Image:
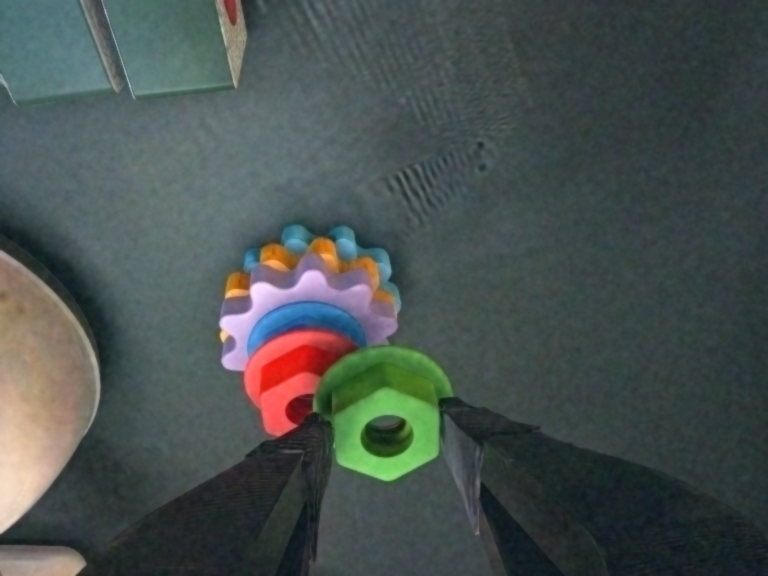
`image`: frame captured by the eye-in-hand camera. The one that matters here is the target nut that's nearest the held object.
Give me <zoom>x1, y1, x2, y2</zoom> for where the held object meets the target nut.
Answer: <zoom>190, 136, 630, 576</zoom>
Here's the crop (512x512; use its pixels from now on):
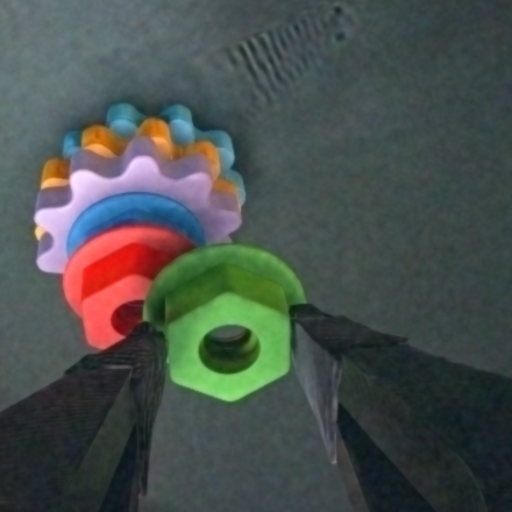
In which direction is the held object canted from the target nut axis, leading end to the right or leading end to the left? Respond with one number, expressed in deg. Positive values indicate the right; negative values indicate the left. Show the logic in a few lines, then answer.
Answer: Leading end at (224, 310)
10 mm back along its center line: (228, 340)
If it were straight, that would be at (229, 347)
The difference has a component of 1.2 px to the left
At about 4.94 px/mm, that's 1.2 / 4.94 = 0.2 mm
Its back end leans asin(0.2 / 10) = 1° that way, so its leading end points to the right
So: 1
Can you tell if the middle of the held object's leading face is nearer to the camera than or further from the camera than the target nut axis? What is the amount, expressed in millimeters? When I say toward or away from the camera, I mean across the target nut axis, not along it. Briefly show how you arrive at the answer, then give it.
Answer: Leading end at (224, 310), target nut at (138, 320)
Gap along the axis ≈ 4.7 mm
Pushed straight on, it lands at (222, 294)
Its miss has a component of 19.0 px nearer to the camera
Scale that way ≈ 3.14 px/mm
Offset = 19.0 / 3.14 = 6.1 mm
So: 6.1 mm nearer
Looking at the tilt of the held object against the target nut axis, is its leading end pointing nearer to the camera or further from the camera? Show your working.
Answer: Leading end at (224, 310)
10 mm back along its center line: (228, 340)
If it were straight, that would be at (229, 347)
The difference has a component of 6.3 px nearer to the camera
At about 3.27 px/mm, that's 6.3 / 3.27 = 1.9 mm
Its back end leans asin(1.9 / 10) = 11° that way, so its leading end points further from the camera
So: Further
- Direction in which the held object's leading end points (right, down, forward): [-0.08, -0.44, 0.90]
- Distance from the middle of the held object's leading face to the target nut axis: 19.7 mm
